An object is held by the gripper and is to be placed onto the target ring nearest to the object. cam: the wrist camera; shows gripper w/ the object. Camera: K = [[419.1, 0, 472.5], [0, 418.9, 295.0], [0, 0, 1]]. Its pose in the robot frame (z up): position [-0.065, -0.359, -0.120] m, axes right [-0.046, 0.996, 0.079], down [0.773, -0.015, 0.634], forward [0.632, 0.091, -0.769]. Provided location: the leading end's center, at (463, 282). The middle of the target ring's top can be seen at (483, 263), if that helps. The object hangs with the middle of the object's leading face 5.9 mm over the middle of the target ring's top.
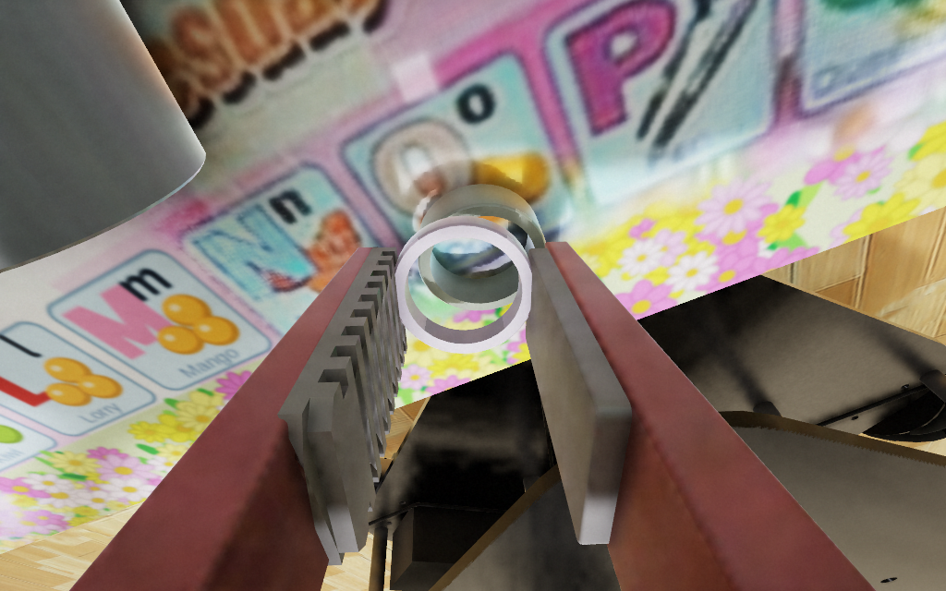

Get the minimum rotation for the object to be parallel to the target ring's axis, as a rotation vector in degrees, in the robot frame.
[-4, 14, 0]
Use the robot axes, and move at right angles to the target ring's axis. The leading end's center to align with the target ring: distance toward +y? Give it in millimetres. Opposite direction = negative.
+4.0
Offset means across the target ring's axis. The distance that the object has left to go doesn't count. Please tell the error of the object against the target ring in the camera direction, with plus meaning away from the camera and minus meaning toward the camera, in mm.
-0.7 mm
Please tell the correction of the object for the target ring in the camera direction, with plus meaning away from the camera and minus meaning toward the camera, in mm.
+0.7 mm
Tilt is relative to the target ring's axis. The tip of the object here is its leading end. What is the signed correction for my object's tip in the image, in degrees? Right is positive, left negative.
-2°
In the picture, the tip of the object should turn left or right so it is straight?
left
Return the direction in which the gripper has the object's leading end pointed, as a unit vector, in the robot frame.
[0.23, 0.07, -0.97]
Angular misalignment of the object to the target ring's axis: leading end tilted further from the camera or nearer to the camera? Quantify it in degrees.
Further, 14 degrees
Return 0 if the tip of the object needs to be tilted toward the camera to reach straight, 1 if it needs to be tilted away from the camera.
0
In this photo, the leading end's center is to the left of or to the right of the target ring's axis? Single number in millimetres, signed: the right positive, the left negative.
-4.0
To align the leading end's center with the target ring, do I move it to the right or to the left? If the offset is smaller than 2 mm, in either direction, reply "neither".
Right
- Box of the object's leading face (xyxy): [395, 215, 531, 340]
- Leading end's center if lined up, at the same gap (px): (486, 282)
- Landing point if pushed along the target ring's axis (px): (461, 262)
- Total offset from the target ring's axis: 4.0 mm
